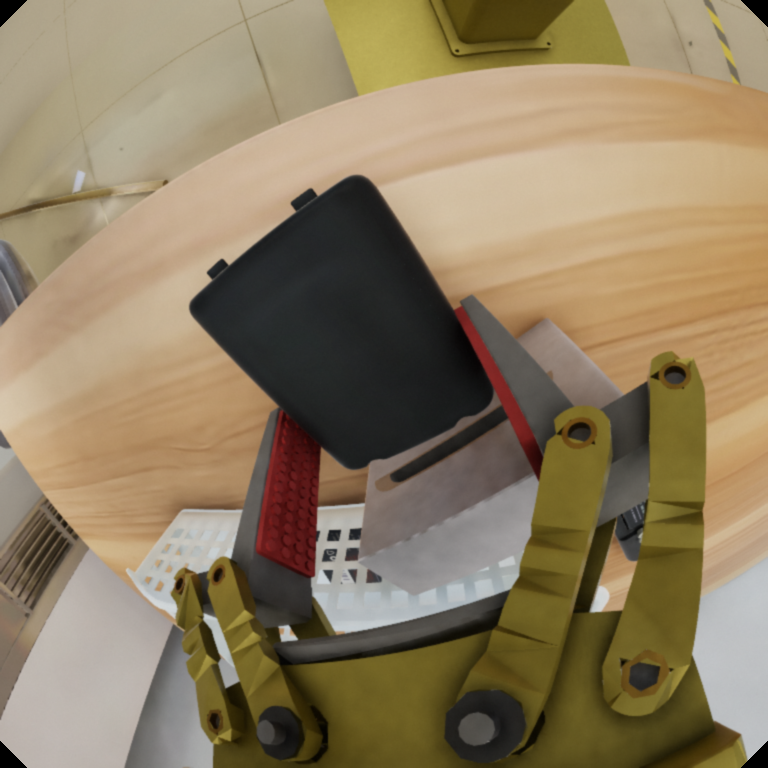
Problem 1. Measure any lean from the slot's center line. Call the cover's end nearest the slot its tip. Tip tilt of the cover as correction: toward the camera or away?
As correction, the tip should be tilted 11° toward the camera.

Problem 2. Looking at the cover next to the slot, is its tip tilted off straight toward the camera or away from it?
Its tip is tilted off away from the camera.

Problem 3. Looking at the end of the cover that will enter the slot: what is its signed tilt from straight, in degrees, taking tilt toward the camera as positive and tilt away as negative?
-11°

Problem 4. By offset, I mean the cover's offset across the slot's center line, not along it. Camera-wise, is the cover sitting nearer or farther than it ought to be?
farther

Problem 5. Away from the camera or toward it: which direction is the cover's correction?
Toward the camera.

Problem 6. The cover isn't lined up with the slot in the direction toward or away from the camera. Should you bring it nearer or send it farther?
Nearer

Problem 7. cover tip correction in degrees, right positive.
4

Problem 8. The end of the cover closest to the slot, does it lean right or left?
It leans left.

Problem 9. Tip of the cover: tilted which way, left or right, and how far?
4° to the left

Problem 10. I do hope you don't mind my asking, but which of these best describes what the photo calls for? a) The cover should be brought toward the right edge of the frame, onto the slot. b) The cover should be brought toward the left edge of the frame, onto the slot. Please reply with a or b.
a

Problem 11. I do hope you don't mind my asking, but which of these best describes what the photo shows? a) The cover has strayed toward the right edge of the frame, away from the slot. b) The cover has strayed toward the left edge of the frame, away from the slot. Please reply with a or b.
b

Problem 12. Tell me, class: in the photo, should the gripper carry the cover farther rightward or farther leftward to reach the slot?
It should carry it farther rightward.
